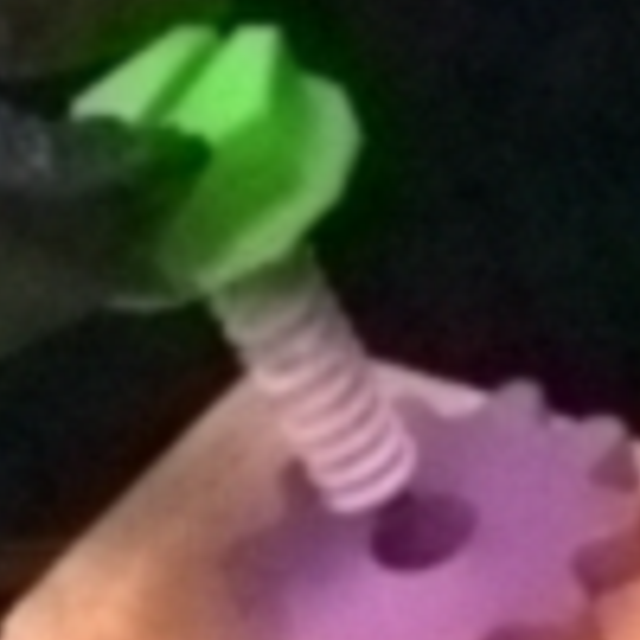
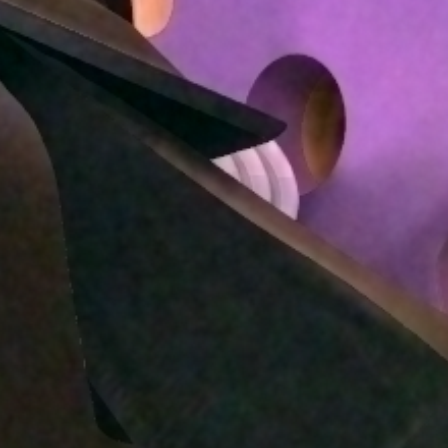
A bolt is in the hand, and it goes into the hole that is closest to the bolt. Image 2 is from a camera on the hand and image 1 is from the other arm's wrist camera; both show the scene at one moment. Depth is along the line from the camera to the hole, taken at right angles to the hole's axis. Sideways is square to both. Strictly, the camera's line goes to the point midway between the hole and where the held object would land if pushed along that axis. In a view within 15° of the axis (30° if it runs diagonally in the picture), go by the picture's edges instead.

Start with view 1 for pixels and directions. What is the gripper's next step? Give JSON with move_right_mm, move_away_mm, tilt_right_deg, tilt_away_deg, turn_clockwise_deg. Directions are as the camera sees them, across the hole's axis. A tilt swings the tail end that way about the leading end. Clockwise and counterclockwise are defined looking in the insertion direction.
{"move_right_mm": 3.8, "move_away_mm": -5.5, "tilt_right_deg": 6, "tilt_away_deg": 3, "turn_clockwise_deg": 0}
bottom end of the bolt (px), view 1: (370, 485)
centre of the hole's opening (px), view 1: (423, 531)
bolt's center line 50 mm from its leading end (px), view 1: (194, 172)
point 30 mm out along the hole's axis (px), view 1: (346, 334)
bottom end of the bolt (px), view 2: (260, 193)
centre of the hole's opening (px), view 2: (291, 125)
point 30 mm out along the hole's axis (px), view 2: (42, 104)
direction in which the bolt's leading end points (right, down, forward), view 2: [0.69, 0.08, 0.72]
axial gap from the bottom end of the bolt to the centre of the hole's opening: 5.2 mm
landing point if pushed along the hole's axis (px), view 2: (299, 195)
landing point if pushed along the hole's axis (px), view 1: (383, 517)
